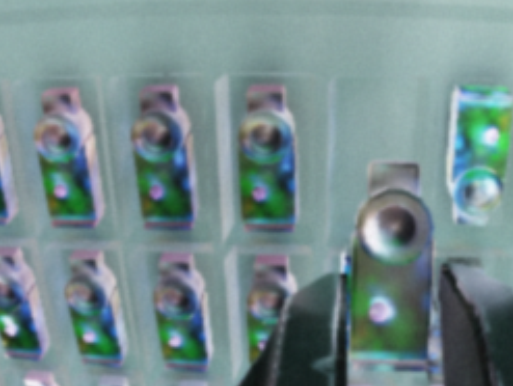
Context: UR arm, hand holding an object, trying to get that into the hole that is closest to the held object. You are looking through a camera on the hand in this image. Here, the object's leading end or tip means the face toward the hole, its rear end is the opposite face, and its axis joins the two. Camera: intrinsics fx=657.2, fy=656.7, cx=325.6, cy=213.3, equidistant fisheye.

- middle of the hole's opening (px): (375, 166)
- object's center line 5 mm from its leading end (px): (392, 266)
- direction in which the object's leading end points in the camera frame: [0.04, -0.11, 0.99]
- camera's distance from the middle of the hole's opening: 14.4 cm
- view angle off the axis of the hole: 23°
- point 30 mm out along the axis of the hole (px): (386, 232)
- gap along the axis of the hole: 40 mm
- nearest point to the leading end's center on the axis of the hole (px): (391, 261)
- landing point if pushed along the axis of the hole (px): (374, 166)

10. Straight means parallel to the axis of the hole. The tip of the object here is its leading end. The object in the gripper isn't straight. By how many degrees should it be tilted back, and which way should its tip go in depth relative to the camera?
21°, tip toward the camera

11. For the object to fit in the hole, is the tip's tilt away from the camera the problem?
Yes
